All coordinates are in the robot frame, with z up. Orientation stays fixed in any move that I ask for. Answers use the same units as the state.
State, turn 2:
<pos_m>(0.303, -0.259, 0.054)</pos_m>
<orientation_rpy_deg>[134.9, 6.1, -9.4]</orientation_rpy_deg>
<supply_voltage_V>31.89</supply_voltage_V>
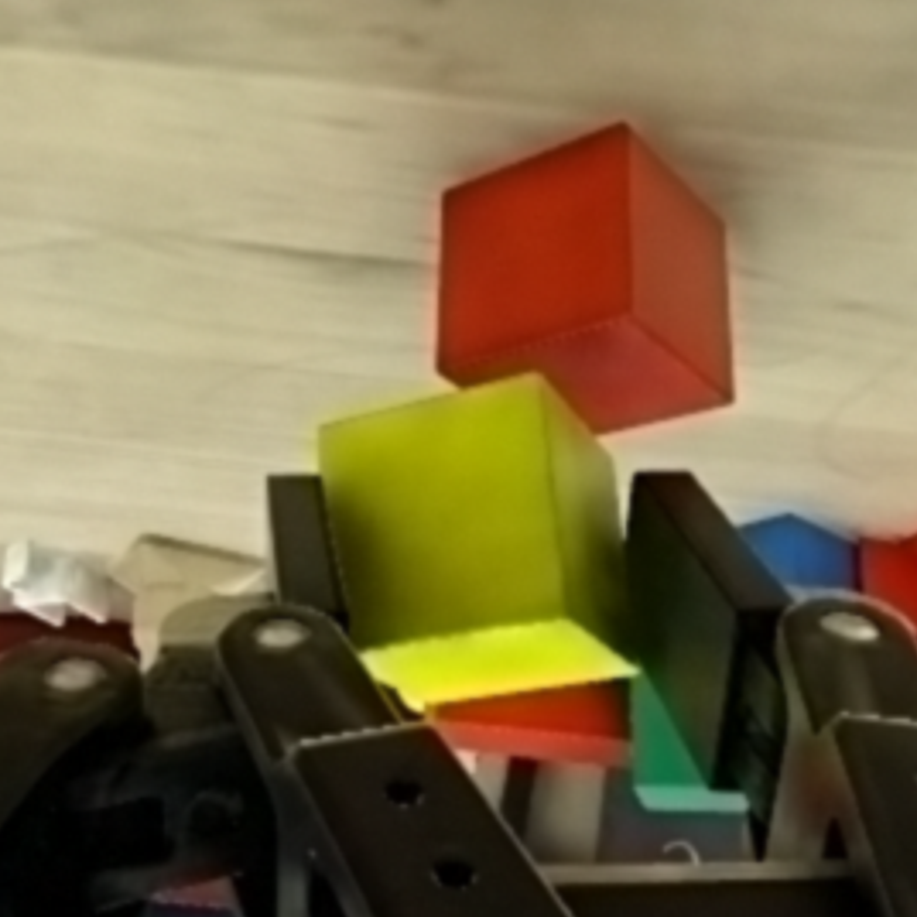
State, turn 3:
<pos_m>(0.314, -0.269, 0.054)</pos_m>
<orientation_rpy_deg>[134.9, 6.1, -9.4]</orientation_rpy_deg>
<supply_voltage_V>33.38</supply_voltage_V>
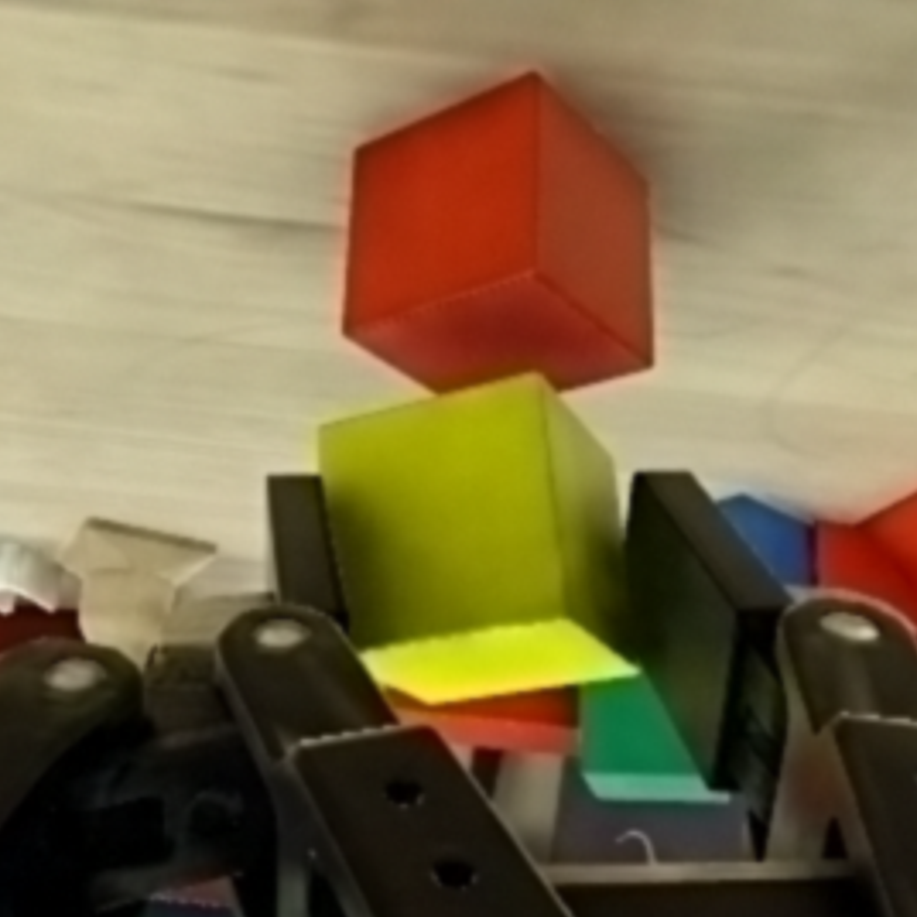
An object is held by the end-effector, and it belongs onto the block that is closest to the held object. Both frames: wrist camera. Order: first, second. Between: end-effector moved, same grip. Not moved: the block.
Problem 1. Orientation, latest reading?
[134.9, 6.1, -9.4]
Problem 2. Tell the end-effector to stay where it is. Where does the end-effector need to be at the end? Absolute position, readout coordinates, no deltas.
(0.314, -0.269, 0.054)
